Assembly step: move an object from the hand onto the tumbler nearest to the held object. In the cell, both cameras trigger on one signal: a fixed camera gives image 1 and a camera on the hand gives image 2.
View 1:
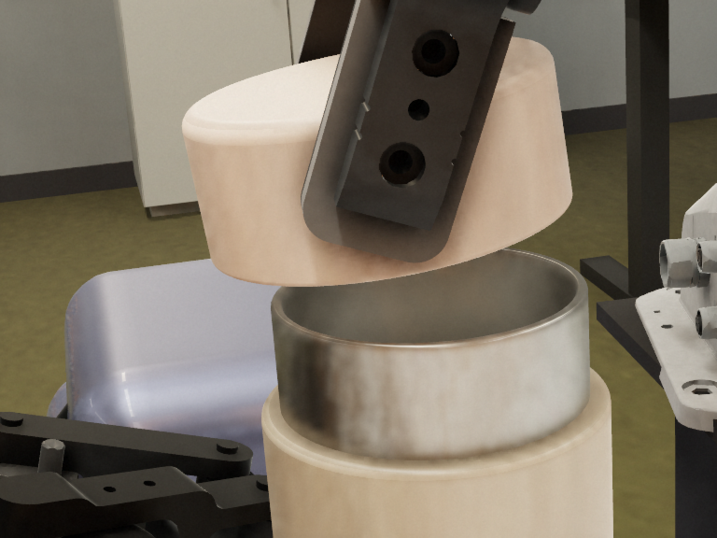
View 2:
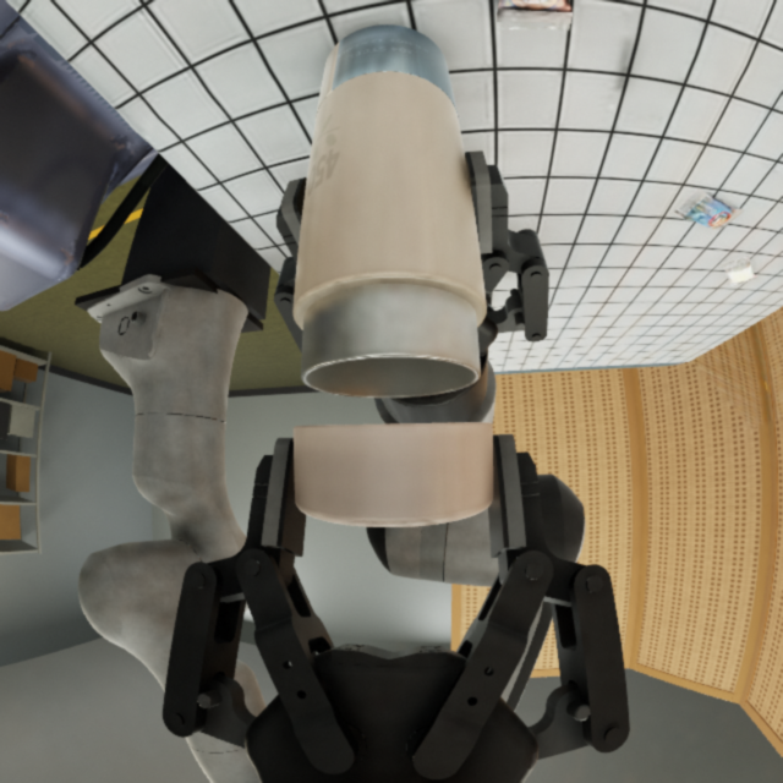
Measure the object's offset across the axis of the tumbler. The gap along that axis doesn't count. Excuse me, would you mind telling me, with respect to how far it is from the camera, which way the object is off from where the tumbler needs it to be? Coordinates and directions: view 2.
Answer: Too far from the camera
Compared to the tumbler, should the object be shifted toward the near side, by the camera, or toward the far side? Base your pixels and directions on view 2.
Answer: Toward the near side, 6 mm.
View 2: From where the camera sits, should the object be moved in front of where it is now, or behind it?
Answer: in front
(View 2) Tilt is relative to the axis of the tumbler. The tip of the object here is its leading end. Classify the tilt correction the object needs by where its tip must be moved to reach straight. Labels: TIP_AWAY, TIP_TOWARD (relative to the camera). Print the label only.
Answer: TIP_AWAY
